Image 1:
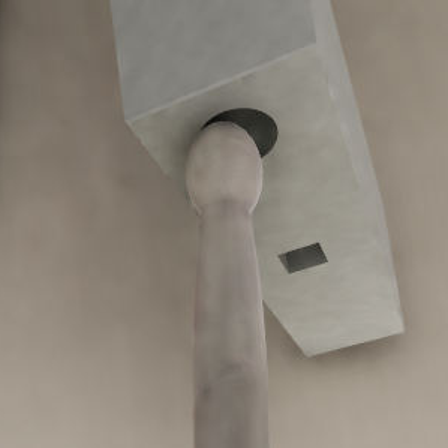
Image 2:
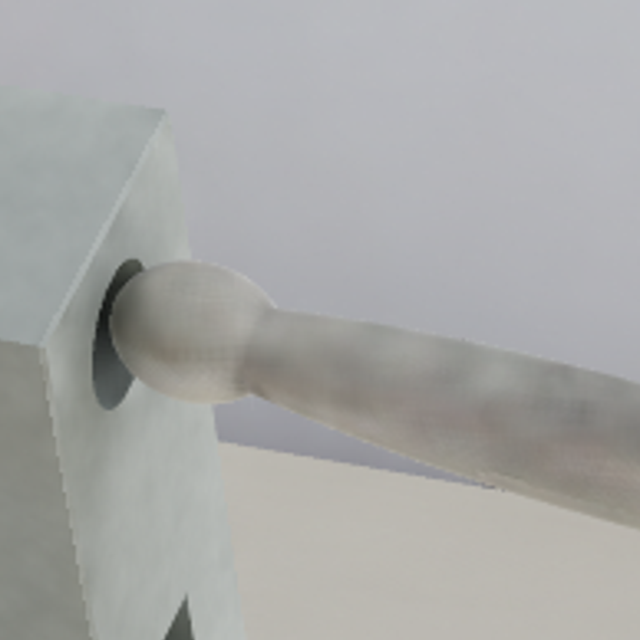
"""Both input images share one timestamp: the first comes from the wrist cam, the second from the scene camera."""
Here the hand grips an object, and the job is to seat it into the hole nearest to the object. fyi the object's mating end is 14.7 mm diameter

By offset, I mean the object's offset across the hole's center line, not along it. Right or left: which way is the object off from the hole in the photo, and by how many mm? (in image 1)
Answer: Left, 2.5 mm

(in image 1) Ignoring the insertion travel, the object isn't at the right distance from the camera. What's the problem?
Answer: It's too close to the camera.

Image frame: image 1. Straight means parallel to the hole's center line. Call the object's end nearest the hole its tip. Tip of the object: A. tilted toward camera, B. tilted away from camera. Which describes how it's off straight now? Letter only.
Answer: A

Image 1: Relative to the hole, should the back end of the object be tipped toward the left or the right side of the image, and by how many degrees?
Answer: Toward the right side, 6 degrees

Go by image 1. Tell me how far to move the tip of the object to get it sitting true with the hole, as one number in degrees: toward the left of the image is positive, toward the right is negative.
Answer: 6°

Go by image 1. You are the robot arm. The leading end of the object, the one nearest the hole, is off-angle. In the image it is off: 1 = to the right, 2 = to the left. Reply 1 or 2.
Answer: 1
